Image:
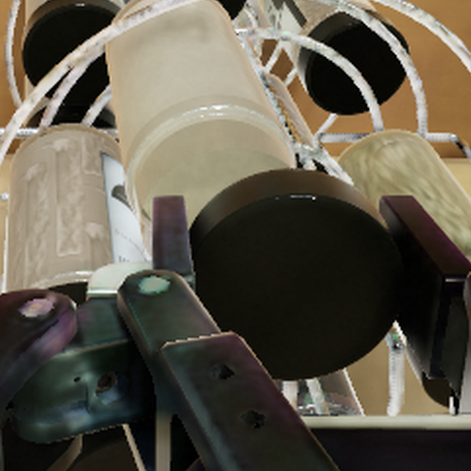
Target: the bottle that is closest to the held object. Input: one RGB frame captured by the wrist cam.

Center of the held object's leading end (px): [285, 261]
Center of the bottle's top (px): [213, 182]
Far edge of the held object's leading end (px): [311, 341]
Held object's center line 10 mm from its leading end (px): [292, 288]
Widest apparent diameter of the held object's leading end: 209 px
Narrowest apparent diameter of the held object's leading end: 176 px
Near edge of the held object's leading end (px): [256, 172]
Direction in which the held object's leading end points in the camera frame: [0.01, -0.37, 0.93]
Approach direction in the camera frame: [-0.13, -0.53, 0.84]
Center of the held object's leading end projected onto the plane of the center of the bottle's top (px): [254, 183]
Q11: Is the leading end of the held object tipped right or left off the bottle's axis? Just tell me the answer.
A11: Right
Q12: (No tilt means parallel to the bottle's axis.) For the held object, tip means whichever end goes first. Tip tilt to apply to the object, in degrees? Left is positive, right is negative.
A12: +4°
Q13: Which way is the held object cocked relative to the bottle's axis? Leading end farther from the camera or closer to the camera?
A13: Farther
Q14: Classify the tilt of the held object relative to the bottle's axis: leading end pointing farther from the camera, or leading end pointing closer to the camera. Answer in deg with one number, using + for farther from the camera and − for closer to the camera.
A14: 13
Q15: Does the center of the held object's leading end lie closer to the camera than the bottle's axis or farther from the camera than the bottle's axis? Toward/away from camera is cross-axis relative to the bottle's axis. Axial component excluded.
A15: Farther
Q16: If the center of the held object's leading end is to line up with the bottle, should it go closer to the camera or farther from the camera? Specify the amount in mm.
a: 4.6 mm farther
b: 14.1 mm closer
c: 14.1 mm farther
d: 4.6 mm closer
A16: d
